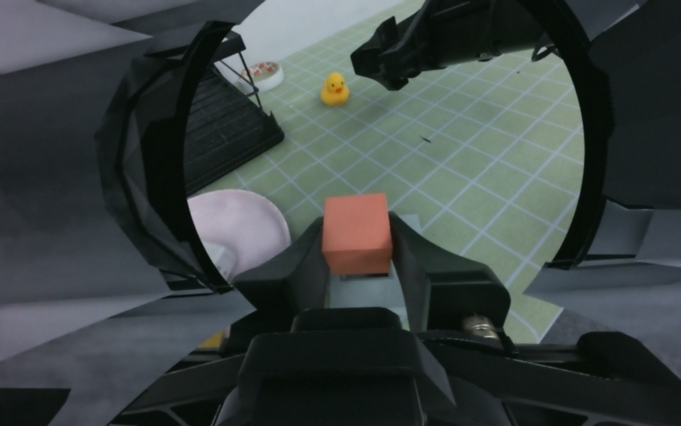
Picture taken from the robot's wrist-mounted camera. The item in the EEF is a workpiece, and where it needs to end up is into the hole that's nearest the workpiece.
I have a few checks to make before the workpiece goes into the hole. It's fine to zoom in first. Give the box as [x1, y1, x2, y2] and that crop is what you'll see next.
[310, 210, 420, 320]
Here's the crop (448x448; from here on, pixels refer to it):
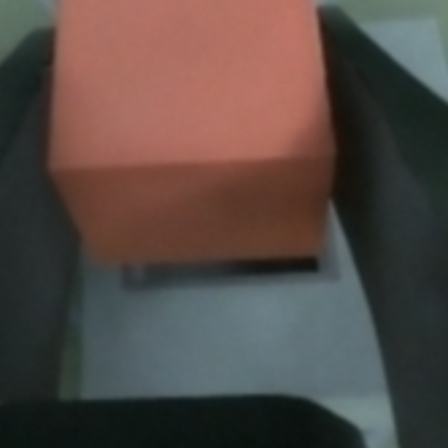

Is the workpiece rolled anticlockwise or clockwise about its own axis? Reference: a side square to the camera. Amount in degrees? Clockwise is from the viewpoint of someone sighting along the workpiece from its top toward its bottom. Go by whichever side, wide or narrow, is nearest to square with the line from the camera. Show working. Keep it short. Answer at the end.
Across its bottom, its midline runs from (95, 162) to (311, 151)
Square to the camera, that would run from (95, 172) to (309, 142)
So it's rolled about 5° clockwise
Answer: 5° clockwise

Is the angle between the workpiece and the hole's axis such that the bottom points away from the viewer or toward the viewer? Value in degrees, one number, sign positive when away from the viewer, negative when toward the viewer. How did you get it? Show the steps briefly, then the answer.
If it were straight, the workpiece would be seen about 24° from end-on
It's seen about 26° from end-on
Its top leans 26 - 24 = 2° away from the viewer, so its bottom points toward the viewer
Answer: -2

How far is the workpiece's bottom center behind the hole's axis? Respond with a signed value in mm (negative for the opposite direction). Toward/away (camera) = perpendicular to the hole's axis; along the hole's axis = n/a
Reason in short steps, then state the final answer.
Bottom at (201, 157), hole at (222, 184)
Gap along the axis ≈ 27.6 mm
Pushed straight in, it lands at (211, 216)
Its miss has a component of 30.5 px toward the viewer
Scale that way ≈ 4.98 px/mm
Offset = 30.5 / 4.98 = 6.1 mm
Answer: -6.1

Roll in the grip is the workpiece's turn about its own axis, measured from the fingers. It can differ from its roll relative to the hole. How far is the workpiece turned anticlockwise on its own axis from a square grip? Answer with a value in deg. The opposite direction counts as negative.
0
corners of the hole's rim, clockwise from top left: (129, 108), (305, 96), (329, 271), (131, 281)
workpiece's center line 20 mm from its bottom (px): (192, 97)
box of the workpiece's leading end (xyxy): [92, 60, 324, 266]
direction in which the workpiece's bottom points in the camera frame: [0.14, 0.57, 0.81]
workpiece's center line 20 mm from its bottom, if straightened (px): (192, 101)
